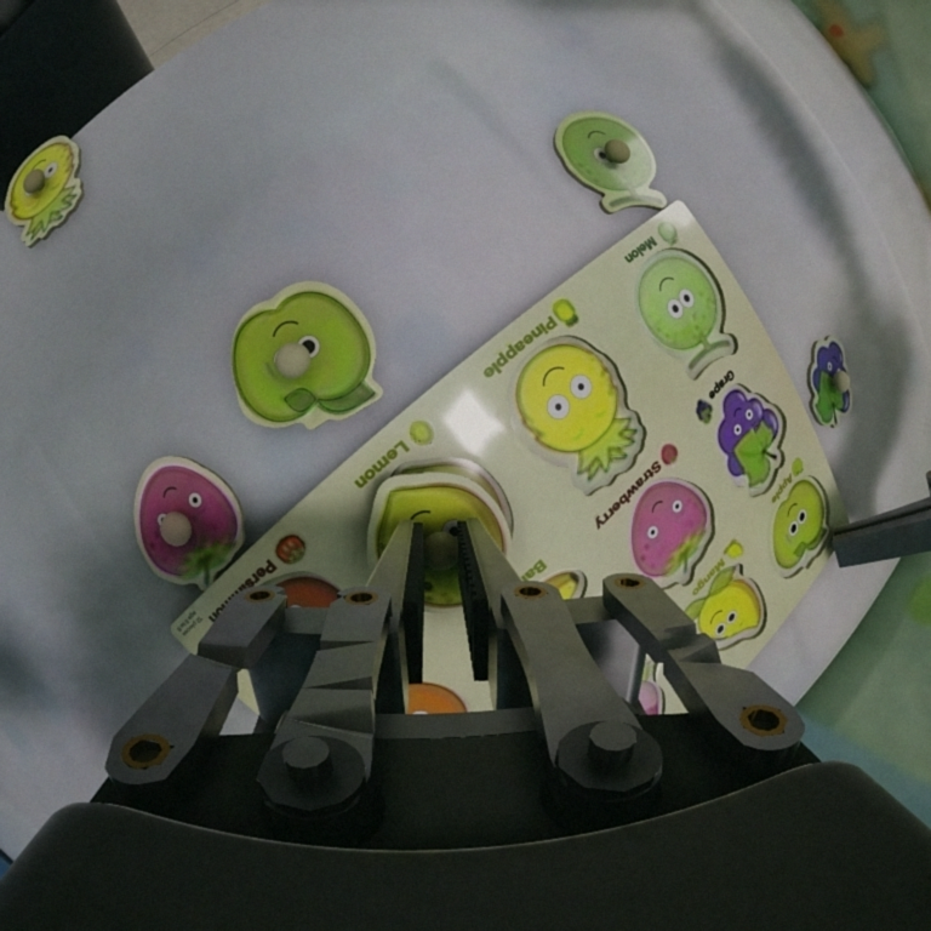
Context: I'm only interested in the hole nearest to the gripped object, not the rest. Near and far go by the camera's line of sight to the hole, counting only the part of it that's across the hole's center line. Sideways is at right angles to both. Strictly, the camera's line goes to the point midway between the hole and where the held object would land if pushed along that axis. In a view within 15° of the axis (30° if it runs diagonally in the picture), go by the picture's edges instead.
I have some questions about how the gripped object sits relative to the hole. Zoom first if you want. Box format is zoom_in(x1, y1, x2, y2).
zoom_in(260, 350, 560, 650)
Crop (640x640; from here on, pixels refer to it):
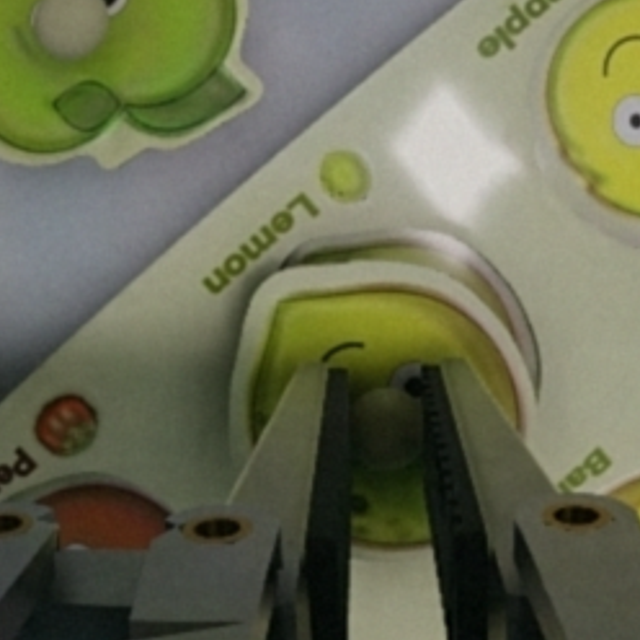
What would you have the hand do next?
Tilt the gripped object's back end 6° to the right, pivoting on its leading end. Shift the gripped object 0.56 cm to the right. Then push it straight in.
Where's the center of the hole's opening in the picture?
[401, 379]
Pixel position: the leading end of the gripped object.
[383, 413]
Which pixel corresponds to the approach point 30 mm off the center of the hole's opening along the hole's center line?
[432, 423]
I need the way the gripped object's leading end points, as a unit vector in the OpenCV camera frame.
[-0.08, -0.11, 0.99]
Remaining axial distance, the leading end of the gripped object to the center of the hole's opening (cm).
1.25 cm
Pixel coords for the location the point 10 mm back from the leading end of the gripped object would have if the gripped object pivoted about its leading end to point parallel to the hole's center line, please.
[392, 429]
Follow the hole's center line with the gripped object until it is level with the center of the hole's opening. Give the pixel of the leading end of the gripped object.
[374, 395]
